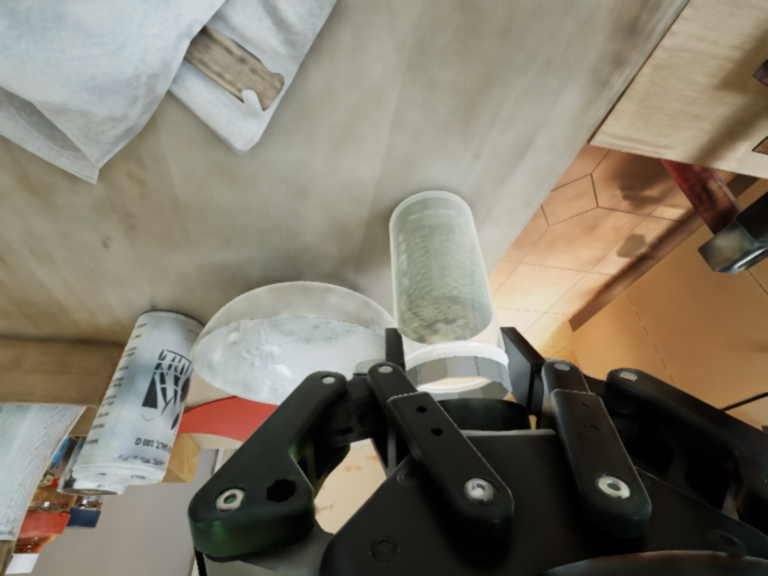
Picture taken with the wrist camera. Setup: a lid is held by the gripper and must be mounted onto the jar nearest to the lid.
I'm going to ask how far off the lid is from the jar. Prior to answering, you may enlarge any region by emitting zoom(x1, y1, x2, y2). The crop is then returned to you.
zoom(390, 320, 590, 520)
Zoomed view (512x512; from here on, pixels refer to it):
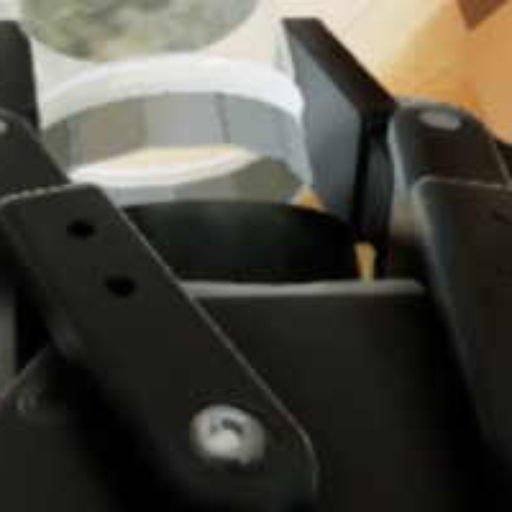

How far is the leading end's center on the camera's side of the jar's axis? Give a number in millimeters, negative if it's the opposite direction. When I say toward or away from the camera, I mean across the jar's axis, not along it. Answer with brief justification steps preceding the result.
Leading end at (180, 247), jar at (167, 199)
Gap along the axis ≈ 7.8 mm
Pushed straight on, it lands at (172, 197)
Its miss has a component of 1.2 px closer to the camera
Scale that way ≈ 2.17 px/mm
Offset = 1.2 / 2.17 = 0.6 mm
Answer: 0.6

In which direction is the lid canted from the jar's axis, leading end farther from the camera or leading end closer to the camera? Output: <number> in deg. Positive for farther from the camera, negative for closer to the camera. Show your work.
If it were straight, the lid would be seen about 74° from end-on
It's seen about 77° from end-on
Its tail end leans 77 - 74 = 3° farther from the camera, so its leading end points closer to the camera
Answer: -3

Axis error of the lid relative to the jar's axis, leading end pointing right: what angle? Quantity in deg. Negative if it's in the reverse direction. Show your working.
Leading end at (180, 247)
10 mm back along its center line: (188, 317)
If it were straight, that would be at (190, 316)
The difference has a component of 2.1 px left
At about 6.89 px/mm, that's 2.1 / 6.89 = 0.3 mm
Its tail end leans asin(0.3 / 10) = 2° that way, so its leading end points right
Answer: 2
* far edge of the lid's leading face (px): (185, 282)
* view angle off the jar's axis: 71 degrees
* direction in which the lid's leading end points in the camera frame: [-0.01, -0.84, 0.55]
